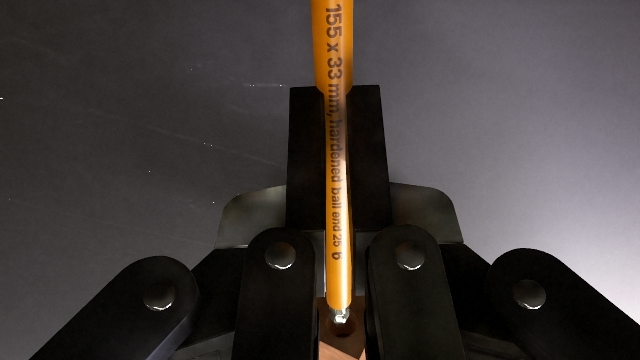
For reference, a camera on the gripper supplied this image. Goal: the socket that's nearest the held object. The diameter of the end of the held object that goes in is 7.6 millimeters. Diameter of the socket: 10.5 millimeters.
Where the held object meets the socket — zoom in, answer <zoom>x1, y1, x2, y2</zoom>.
<zoom>290, 240, 410, 360</zoom>
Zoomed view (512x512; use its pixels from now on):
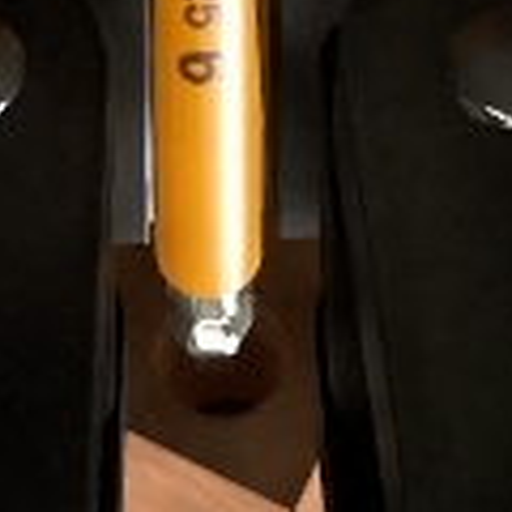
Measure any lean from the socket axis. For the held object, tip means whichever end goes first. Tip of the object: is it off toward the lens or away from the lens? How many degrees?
Toward the lens, 7°
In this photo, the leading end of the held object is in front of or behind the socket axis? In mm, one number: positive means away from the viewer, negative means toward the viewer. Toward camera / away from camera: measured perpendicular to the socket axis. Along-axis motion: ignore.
-2
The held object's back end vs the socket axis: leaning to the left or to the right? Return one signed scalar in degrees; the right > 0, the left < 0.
1
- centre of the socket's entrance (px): (221, 351)
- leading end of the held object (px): (210, 328)
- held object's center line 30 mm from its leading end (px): (207, 118)
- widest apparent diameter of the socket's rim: 133 px
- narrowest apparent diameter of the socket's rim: 127 px
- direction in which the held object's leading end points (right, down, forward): [0.03, 0.63, 0.78]
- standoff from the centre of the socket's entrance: 10 mm
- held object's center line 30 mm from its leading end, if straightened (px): (201, 170)
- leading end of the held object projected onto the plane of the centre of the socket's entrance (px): (213, 374)
